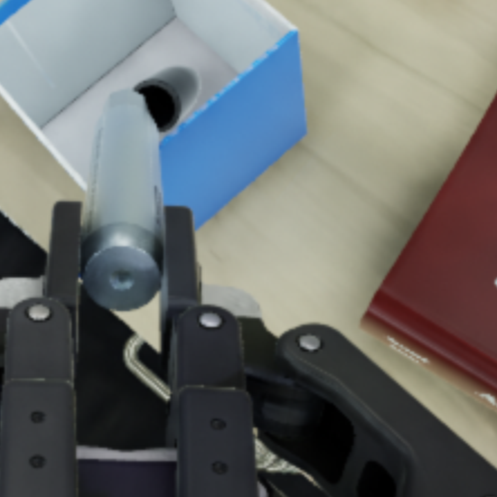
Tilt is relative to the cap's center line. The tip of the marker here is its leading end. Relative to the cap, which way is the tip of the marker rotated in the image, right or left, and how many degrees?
Left, 18.2 degrees
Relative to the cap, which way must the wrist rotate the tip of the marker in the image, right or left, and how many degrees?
Right, 18.2 degrees
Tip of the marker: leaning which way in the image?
Left
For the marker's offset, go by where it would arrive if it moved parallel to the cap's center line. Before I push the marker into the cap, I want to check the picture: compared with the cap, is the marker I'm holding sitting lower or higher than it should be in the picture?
higher
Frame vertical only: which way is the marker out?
Toward the top
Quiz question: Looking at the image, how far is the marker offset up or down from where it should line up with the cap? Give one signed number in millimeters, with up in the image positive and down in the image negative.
+7.5 mm
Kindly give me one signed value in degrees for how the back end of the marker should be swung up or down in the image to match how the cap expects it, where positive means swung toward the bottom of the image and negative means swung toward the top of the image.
-5.0°
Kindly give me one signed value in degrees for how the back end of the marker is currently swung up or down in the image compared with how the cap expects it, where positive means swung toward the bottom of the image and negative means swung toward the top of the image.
+5.0°
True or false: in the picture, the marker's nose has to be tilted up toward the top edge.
False
